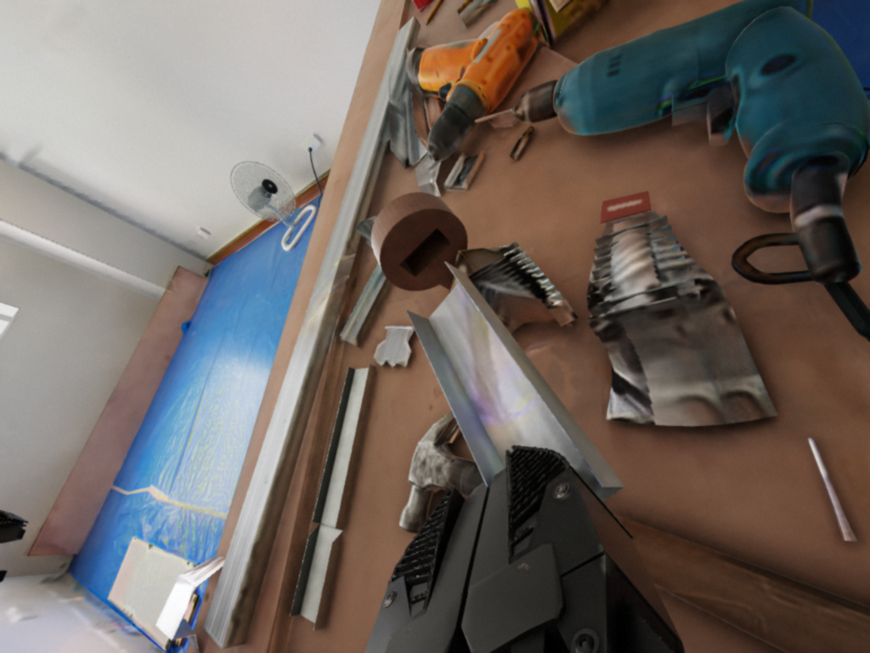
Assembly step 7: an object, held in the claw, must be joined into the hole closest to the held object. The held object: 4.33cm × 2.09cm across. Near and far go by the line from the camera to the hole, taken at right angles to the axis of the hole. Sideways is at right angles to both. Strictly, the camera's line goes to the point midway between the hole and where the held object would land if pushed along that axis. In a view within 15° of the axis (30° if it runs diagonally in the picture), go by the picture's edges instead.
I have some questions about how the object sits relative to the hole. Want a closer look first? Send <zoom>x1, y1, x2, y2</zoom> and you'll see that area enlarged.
<zoom>190, 180, 550, 540</zoom>
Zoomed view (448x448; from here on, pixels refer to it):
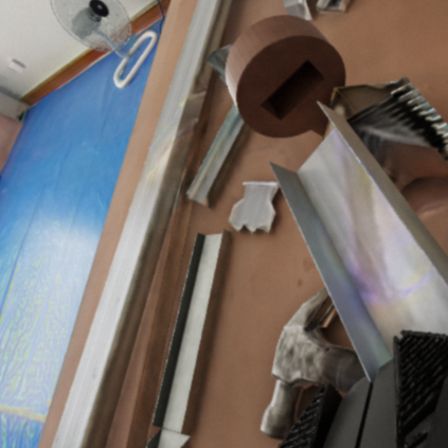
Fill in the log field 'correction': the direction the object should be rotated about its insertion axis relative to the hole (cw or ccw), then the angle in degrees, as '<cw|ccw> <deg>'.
cw 10
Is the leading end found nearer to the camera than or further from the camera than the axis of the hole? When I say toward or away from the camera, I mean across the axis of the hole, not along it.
nearer
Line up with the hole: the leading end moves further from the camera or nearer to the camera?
further
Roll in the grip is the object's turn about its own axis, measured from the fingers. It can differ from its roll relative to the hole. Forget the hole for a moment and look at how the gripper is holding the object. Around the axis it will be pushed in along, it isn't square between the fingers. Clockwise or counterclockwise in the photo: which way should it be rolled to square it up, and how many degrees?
clockwise, 12 degrees
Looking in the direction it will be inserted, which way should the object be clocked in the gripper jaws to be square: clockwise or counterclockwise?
Clockwise
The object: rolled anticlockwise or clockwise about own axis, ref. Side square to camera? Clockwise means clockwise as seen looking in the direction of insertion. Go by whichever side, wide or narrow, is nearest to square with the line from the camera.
anticlockwise
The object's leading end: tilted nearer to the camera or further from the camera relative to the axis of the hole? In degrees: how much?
further, 2 degrees
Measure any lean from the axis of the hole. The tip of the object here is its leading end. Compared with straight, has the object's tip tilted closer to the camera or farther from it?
Farther from the camera.
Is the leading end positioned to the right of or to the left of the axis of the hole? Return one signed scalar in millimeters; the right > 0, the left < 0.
-8.6
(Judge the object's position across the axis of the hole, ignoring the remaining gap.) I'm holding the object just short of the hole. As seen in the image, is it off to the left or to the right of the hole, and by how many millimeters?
To the left, 8.6 mm
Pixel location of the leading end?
(306, 139)
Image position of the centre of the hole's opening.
(293, 91)
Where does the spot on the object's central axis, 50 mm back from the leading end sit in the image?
(343, 201)
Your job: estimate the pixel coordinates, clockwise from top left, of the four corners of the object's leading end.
(317, 100), (344, 117), (296, 173), (268, 162)
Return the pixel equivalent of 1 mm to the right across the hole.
1.5
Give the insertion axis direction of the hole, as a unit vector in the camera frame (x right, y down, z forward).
[-0.35, -0.66, 0.66]
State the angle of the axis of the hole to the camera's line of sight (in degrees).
37 degrees
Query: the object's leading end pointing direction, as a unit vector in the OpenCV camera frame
[-0.34, -0.64, 0.69]
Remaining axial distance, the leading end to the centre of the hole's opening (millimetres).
68.5 mm
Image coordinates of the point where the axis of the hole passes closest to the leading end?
(332, 153)
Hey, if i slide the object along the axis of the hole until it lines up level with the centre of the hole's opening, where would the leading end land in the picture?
(269, 77)
